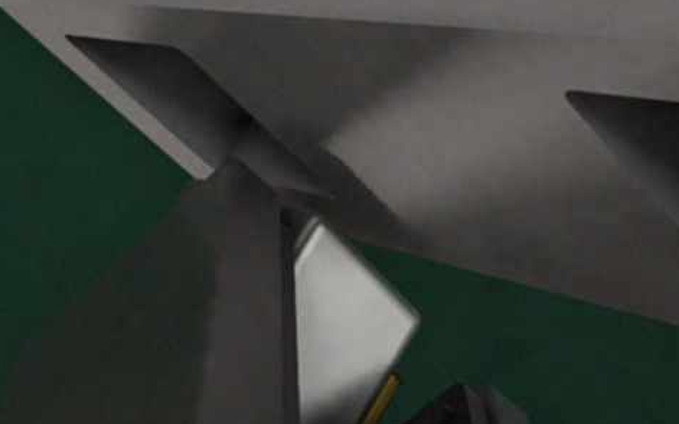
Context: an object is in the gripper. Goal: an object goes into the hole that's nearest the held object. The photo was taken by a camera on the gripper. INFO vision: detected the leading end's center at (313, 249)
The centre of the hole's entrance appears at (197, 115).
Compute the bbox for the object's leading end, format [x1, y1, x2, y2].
[188, 171, 441, 330]

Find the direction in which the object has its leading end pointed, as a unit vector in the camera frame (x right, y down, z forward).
[0.53, -0.78, 0.33]

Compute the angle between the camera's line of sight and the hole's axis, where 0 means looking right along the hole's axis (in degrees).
75°

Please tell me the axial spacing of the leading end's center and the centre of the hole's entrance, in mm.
4.0 mm

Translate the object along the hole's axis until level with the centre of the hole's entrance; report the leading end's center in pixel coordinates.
(340, 207)

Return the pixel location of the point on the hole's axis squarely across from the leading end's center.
(169, 156)

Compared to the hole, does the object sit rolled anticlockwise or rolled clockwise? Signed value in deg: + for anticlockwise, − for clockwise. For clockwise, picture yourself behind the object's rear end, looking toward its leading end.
-5

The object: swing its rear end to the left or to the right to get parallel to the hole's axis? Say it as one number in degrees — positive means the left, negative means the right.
0

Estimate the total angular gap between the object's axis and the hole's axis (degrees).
1°
